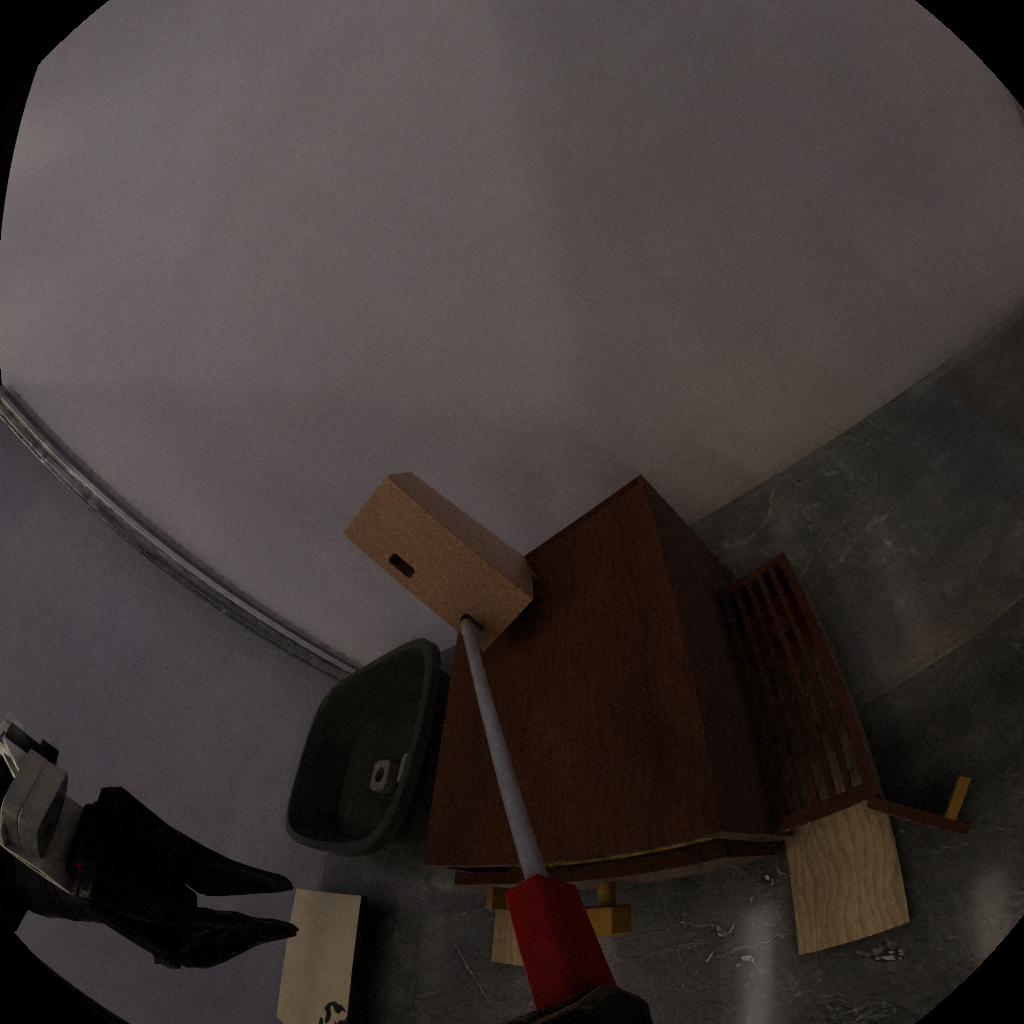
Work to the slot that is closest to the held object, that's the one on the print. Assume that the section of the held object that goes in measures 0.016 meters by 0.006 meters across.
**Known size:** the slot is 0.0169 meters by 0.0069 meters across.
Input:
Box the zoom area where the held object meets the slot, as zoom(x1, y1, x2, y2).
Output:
zoom(400, 590, 500, 690)
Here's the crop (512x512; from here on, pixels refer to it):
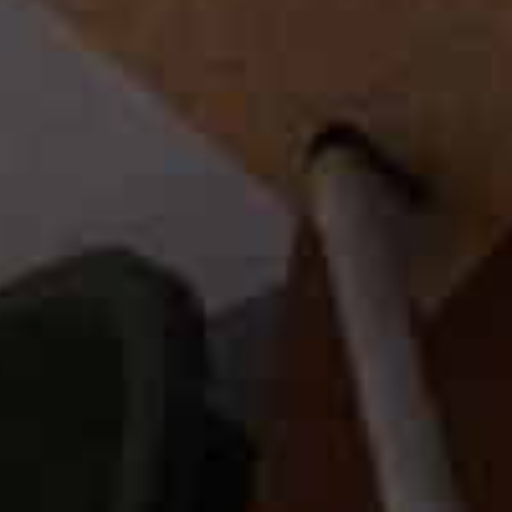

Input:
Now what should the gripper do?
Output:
Swing the held object's rear end 14° left, pivoting on its leading end. Roll it 5° counterclockwise, as seen from its rear end. Then slide it straight in.

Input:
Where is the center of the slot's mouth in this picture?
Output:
[375, 179]

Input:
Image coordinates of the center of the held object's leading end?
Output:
[368, 196]

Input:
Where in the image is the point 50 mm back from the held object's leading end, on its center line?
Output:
[434, 435]

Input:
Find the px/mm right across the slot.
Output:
8.7

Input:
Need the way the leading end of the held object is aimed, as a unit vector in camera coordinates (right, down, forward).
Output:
[-0.20, -0.22, 0.96]

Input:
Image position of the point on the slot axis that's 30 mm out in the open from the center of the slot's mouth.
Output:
[343, 285]

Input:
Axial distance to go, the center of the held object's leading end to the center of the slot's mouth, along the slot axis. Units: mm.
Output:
5.4 mm

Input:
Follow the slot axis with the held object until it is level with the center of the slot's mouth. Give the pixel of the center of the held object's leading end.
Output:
[374, 178]

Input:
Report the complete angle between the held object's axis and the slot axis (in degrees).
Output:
14°
